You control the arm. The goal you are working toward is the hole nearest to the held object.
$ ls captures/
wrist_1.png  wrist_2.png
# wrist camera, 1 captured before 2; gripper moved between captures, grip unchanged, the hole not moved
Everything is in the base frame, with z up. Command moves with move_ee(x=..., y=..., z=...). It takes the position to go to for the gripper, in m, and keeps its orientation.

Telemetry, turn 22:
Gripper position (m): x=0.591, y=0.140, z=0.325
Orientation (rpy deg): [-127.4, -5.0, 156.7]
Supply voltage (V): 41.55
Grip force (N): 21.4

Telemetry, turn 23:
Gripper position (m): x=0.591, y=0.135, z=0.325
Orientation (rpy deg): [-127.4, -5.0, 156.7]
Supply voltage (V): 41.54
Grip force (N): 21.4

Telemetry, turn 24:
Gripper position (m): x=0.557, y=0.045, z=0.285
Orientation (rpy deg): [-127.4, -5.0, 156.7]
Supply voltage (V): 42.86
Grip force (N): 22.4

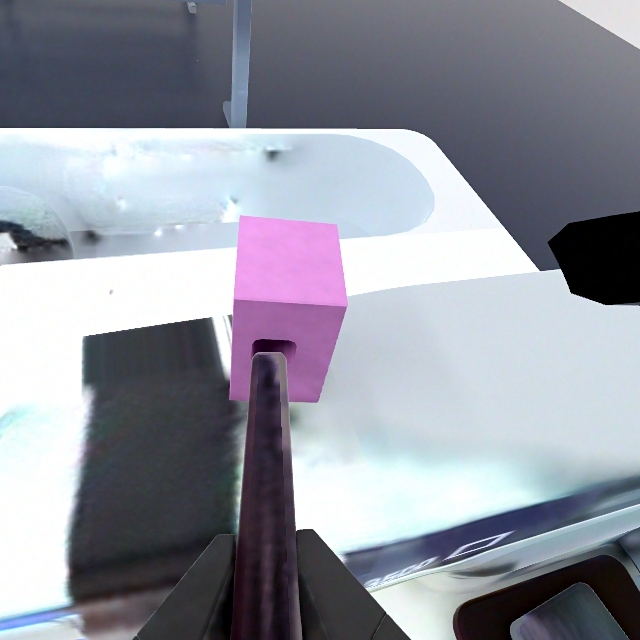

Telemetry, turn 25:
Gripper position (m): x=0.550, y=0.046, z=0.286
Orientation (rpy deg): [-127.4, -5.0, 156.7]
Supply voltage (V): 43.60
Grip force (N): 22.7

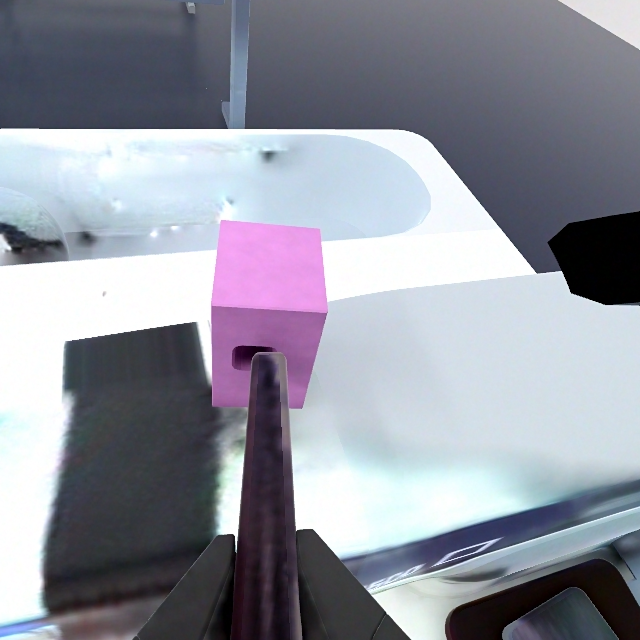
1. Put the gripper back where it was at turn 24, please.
move_ee(x=0.557, y=0.045, z=0.285)
